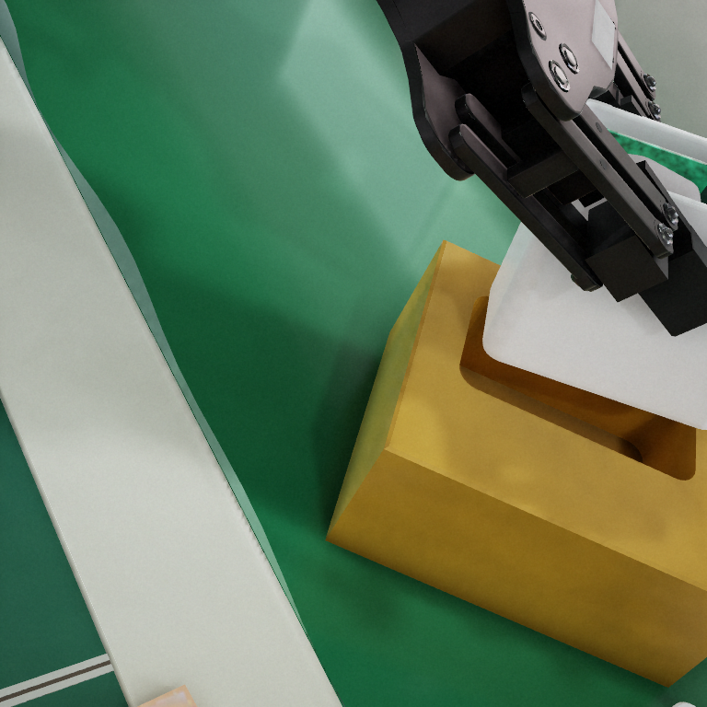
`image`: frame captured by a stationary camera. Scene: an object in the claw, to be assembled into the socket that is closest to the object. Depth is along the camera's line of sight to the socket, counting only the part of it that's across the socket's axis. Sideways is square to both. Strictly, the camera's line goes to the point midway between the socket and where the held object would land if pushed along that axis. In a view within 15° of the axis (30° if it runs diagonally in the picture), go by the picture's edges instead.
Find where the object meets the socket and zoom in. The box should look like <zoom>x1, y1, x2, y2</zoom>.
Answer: <zoom>267, 90, 707, 530</zoom>
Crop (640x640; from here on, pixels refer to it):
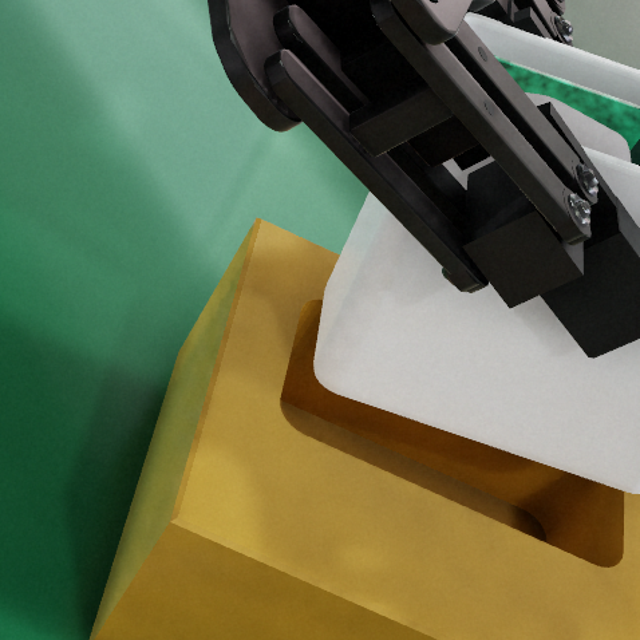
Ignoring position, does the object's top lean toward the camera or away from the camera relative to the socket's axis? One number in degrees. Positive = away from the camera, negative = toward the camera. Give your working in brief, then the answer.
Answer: If it were straight, the object would be seen about 53° from end-on
It's seen about 54° from end-on
Its top leans 54 - 53 = 1° away from the camera, so its bottom points toward the camera
Final answer: 1
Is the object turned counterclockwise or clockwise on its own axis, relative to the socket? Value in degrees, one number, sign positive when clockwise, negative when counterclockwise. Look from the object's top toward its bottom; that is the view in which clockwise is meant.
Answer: -1
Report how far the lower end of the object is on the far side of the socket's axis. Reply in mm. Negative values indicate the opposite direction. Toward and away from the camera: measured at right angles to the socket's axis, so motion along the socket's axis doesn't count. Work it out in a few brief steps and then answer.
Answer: Bottom at (483, 388), socket at (459, 429)
Gap along the axis ≈ 7.2 mm
Pushed straight in, it lands at (462, 415)
Its miss has a component of 13.0 px away from the camera
Scale that way ≈ 3.71 px/mm
Offset = 13.0 / 3.71 = 3.5 mm
Final answer: 3.5
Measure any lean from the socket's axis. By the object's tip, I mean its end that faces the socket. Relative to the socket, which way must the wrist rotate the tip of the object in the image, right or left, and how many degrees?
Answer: Left, 7 degrees
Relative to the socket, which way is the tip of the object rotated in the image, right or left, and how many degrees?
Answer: Right, 7 degrees
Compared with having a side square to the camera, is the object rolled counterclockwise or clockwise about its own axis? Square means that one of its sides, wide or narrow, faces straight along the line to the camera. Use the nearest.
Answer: counterclockwise
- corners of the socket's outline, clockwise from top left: (305, 290), (625, 436), (623, 577), (274, 421)
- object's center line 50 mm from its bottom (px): (621, 148)
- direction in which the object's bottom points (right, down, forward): [-0.27, 0.71, 0.65]
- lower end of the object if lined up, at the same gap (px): (480, 402)
